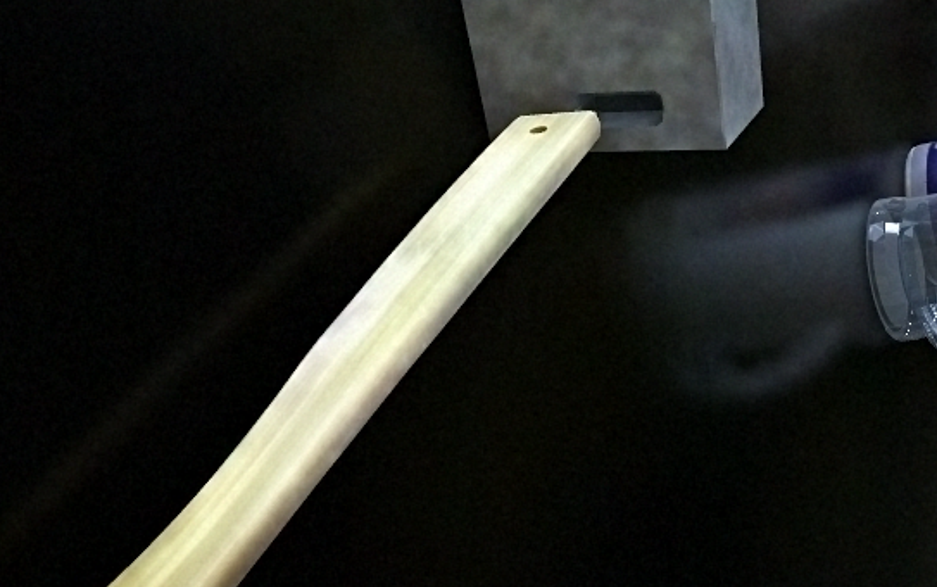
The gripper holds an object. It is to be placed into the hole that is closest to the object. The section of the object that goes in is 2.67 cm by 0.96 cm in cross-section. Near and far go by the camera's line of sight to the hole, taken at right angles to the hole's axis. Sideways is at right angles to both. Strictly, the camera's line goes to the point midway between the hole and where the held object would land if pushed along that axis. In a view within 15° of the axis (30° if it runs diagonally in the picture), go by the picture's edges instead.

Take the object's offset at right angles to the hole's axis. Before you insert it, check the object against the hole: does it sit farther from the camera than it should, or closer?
Farther

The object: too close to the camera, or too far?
Too far

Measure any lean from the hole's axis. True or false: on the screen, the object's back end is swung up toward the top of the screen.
False
